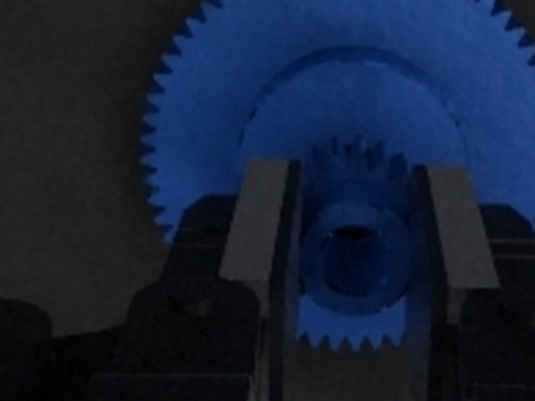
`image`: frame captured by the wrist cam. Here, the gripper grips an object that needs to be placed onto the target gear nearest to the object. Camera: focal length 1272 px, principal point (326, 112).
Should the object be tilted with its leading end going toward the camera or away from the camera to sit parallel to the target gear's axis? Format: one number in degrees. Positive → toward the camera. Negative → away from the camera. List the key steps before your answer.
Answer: If it were straight, the object would be seen about 19° from end-on
It's seen about 17° from end-on
Its back end leans 19 - 17 = 2° toward the camera, so its leading end points away from the camera
Answer: 2

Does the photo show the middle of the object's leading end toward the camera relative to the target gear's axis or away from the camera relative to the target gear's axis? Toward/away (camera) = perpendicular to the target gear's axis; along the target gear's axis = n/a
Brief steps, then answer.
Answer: Leading end at (352, 211), target gear at (351, 176)
Gap along the axis ≈ 1.5 mm
Pushed straight on, it lands at (352, 207)
Its miss has a component of 31.0 px away from the camera
Scale that way ≈ 6.89 px/mm
Offset = 31.0 / 6.89 = 4.5 mm
Answer: away

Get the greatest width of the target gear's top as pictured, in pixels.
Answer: 238

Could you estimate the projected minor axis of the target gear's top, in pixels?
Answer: 226

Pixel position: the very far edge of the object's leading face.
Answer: (354, 285)

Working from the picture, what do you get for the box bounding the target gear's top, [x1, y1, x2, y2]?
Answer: [234, 60, 469, 288]

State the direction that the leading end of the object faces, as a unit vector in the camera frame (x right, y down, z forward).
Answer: [0.00, -0.23, 0.97]
